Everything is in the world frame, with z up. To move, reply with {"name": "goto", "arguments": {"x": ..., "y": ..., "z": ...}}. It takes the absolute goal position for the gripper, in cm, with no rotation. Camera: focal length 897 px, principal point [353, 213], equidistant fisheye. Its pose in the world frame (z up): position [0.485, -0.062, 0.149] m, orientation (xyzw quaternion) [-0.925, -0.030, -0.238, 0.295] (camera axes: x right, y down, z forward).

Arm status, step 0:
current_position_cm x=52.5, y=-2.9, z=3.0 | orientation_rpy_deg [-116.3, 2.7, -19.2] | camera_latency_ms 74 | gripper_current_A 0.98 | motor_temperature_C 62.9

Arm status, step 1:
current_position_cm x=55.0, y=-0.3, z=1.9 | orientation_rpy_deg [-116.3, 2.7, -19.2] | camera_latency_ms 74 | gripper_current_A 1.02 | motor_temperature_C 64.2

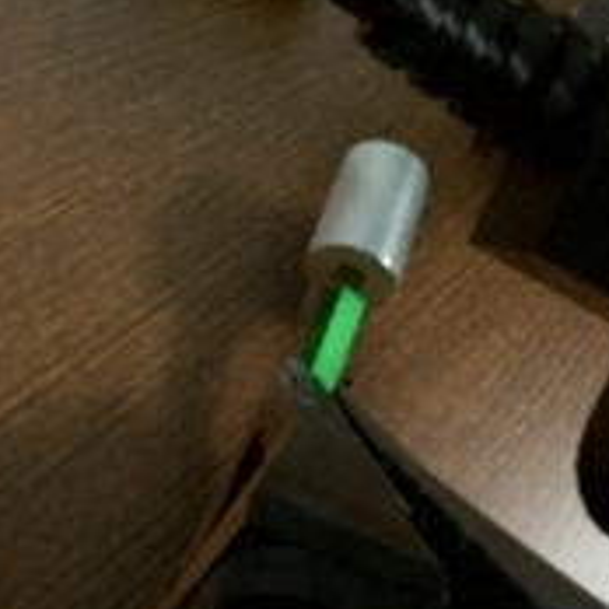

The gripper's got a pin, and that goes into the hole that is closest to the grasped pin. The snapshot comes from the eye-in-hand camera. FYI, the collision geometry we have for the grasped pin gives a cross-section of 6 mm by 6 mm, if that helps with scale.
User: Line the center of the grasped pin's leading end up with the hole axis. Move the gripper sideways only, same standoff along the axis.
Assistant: {"name": "goto", "arguments": {"x": 54.9, "y": -0.3, "z": 2.2}}

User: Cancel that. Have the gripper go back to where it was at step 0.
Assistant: {"name": "goto", "arguments": {"x": 52.5, "y": -2.9, "z": 3.0}}

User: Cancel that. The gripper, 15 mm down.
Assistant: {"name": "goto", "arguments": {"x": 55.0, "y": -0.3, "z": 0.4}}
